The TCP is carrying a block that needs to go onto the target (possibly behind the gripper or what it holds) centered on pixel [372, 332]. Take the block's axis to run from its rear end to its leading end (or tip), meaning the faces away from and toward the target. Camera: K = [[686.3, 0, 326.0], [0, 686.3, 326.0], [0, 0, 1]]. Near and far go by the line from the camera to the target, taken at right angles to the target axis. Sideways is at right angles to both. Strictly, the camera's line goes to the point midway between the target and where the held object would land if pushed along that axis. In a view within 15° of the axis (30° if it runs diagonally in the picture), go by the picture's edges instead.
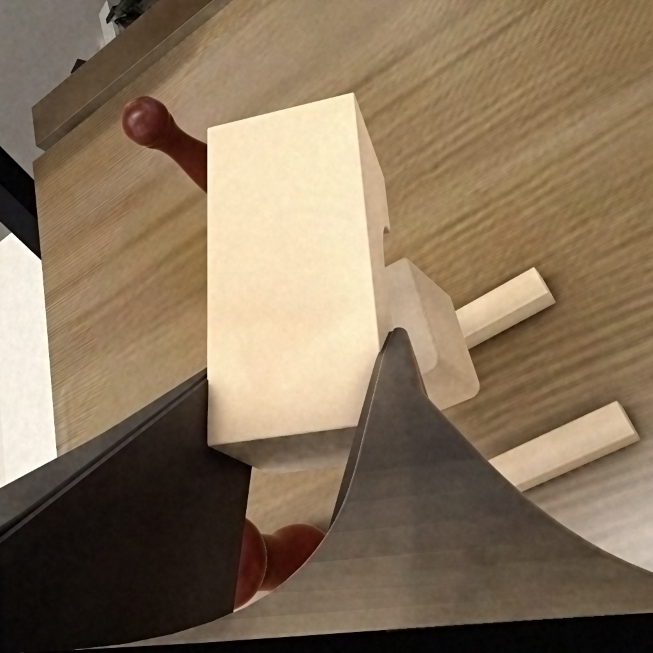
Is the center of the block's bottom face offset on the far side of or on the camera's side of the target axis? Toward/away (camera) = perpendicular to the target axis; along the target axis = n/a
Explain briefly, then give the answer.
Leading end at (330, 317), target at (372, 332)
Gap along the axis ≈ 26.8 mm
Pushed straight on, it lands at (387, 351)
Its miss has a component of 23.6 px towards the camera
Scale that way ≈ 3.53 px/mm
Offset = 23.6 / 3.53 = 6.7 mm
Final answer: Camera's side
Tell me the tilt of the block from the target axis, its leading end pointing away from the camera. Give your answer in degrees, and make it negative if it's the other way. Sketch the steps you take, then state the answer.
Leading end at (330, 317)
20 mm back along its center line: (301, 277)
If it were straight, that would be at (275, 284)
The difference has a component of 16.4 px towards the camera
At about 4.15 px/mm, that's 16.4 / 4.15 = 4.0 mm
Its rear end leans asin(4.0 / 20) = 12° that way, so its leading end points away from the camera
Final answer: +12
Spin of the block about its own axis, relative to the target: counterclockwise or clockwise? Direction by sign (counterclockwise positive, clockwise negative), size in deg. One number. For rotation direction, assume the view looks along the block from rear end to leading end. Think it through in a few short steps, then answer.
Across its leading end, its midline runs from (264, 328) to (399, 305)
Matched to the target, that would run from (266, 339) to (397, 295)
So it's rolled about 10° clockwise
Final answer: -10
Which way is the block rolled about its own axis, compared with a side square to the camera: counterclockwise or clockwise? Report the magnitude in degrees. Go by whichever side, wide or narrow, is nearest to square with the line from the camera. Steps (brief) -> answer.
Across its leading end, its midline runs from (264, 328) to (399, 305)
Square to the camera, that would run from (274, 358) to (387, 276)
So it's rolled about 29° clockwise
Final answer: Clockwise, 29°
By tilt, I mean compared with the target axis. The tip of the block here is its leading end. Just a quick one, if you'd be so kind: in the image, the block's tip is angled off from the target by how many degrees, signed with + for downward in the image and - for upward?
+10°
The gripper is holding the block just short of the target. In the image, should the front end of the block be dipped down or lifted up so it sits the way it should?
up
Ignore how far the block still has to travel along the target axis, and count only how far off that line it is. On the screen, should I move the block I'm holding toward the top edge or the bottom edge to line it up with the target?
top
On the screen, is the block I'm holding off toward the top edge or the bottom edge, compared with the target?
bottom
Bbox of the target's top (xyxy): [312, 255, 441, 410]
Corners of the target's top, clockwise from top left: (312, 302), (406, 255), (441, 366), (337, 410)
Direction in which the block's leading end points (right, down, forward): [0.27, 0.35, 0.90]
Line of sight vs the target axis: 33°
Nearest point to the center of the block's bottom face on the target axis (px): (314, 295)
